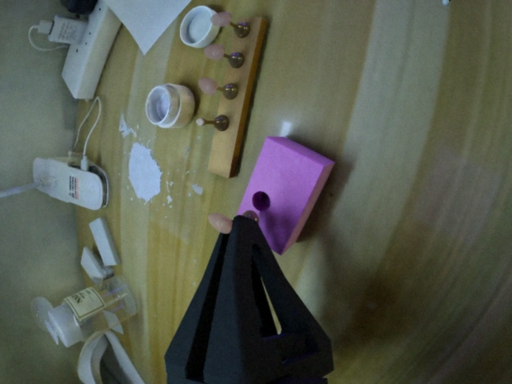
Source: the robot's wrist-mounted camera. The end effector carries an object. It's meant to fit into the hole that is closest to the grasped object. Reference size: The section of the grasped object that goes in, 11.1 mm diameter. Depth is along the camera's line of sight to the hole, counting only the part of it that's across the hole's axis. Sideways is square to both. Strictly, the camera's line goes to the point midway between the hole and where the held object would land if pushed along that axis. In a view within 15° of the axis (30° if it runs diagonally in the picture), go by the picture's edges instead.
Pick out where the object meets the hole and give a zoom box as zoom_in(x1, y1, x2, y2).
zoom_in(190, 160, 290, 260)
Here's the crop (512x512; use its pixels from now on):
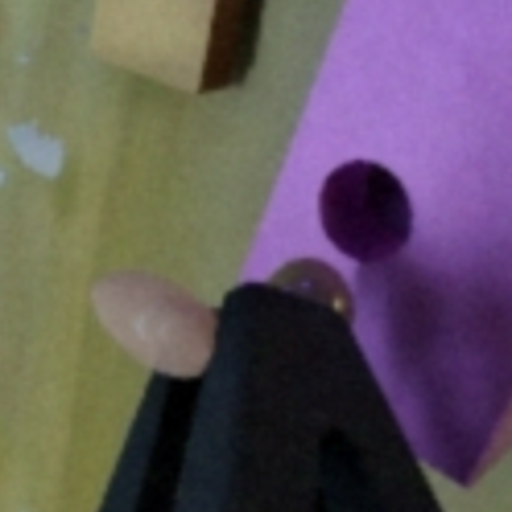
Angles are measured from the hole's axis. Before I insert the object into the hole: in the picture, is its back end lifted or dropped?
Lifted
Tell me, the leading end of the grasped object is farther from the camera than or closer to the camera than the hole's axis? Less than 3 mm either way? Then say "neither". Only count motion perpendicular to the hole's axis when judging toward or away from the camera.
Farther
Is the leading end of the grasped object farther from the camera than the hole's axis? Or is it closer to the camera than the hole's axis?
Farther
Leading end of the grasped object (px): [313, 309]
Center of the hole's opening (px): [364, 211]
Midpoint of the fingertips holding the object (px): [254, 311]
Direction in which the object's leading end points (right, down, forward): [0.59, 0.03, 0.81]
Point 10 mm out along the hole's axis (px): [319, 231]
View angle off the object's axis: 37 deg
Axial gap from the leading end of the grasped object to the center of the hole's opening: 10 mm
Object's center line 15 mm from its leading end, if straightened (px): [235, 350]
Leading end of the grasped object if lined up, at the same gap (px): [317, 232]
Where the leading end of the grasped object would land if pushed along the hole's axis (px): [360, 285]
